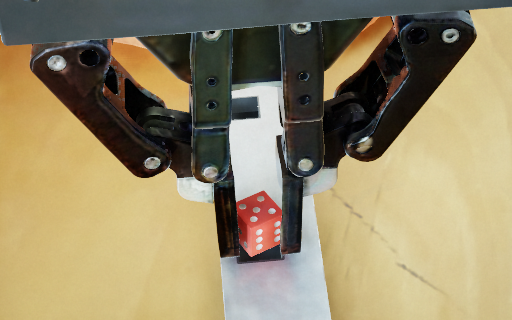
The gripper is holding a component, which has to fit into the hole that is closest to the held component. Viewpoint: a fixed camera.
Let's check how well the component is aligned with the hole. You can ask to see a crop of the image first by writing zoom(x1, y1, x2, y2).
zoom(210, 190, 310, 290)
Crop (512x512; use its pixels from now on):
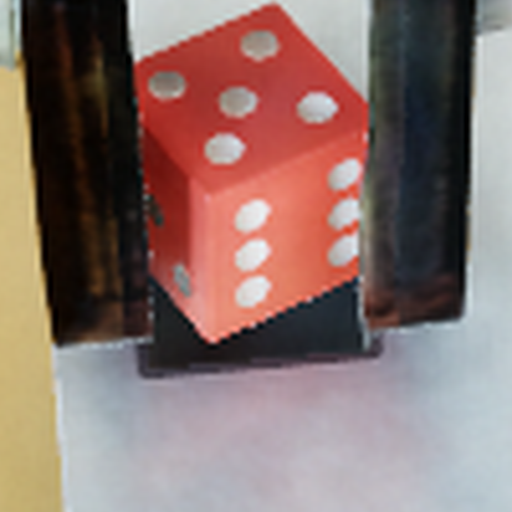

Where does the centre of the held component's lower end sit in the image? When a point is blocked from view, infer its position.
(244, 243)

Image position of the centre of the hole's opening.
(250, 268)

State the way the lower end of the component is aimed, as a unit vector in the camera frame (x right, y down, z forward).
[0.01, 0.74, 0.67]

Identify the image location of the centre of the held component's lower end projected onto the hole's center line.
(249, 243)

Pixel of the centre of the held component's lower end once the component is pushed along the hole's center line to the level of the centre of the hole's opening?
(245, 268)

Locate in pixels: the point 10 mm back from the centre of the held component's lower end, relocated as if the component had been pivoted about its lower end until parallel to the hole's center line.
(239, 157)

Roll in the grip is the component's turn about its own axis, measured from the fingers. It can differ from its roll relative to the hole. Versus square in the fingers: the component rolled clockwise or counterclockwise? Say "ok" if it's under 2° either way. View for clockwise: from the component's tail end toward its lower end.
Counterclockwise

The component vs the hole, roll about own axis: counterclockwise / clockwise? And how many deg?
26.7° counterclockwise

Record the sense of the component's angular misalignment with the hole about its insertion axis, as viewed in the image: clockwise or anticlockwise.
anticlockwise

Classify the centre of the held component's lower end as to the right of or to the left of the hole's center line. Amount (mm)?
0.3 mm left

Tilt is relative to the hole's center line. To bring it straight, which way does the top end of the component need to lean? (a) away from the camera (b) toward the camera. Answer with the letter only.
b

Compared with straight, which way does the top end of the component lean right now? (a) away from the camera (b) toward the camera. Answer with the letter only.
a

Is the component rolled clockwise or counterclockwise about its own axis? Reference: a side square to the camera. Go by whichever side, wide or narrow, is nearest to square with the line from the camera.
Counterclockwise
